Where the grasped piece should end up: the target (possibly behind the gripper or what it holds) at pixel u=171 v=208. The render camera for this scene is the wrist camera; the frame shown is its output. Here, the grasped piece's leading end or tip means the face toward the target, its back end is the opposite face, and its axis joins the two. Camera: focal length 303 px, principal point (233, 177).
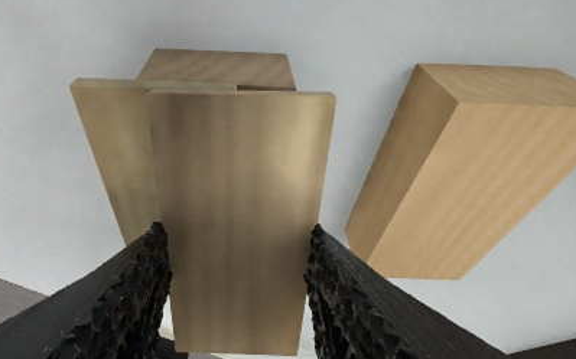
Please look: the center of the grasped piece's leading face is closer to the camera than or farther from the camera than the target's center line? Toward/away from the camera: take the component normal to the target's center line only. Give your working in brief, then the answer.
Leading end at (238, 242), target at (171, 208)
Gap along the axis ≈ 17.6 mm
Pushed straight on, it lands at (239, 203)
Its miss has a component of 13.9 px closer to the camera
Scale that way ≈ 1.77 px/mm
Offset = 13.9 / 1.77 = 7.9 mm
Answer: closer
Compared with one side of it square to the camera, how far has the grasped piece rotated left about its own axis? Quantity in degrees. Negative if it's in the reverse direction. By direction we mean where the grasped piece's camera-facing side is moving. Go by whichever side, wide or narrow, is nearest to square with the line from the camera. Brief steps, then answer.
Across its leading end, its midline runs from (167, 240) to (309, 243)
Square to the camera, that would run from (167, 239) to (309, 244)
So it's rolled about 1° left
Answer: 1
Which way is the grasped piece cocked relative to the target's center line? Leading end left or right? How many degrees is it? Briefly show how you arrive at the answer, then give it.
Leading end at (238, 242)
10 mm back along its center line: (237, 262)
If it were straight, that would be at (237, 268)
The difference has a component of 1.5 px left
At about 3.24 px/mm, that's 1.5 / 3.24 = 0.5 mm
Its back end leans asin(0.5 / 10) = 3° that way, so its leading end points right
Answer: 3° right
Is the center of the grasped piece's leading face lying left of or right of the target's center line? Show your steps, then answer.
Leading end at (238, 242), target at (171, 208)
Gap along the axis ≈ 17.6 mm
Pushed straight on, it lands at (239, 203)
Its miss has a component of 66.4 px right
Scale that way ≈ 2.63 px/mm
Offset = 66.4 / 2.63 = 25.2 mm
Answer: right
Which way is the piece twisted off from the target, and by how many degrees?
Counterclockwise, 2°
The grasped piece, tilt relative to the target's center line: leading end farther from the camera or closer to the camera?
farther
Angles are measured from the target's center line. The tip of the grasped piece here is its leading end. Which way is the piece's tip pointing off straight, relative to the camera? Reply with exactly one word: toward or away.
away
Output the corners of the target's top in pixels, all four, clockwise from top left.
(66, 85), (237, 92), (230, 278), (134, 274)
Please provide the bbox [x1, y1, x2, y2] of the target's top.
[66, 85, 237, 278]
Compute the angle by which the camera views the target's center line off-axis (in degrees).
49
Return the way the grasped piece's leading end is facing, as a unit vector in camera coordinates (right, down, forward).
[0.03, -0.43, 0.90]
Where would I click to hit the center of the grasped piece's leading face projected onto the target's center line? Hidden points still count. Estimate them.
(162, 246)
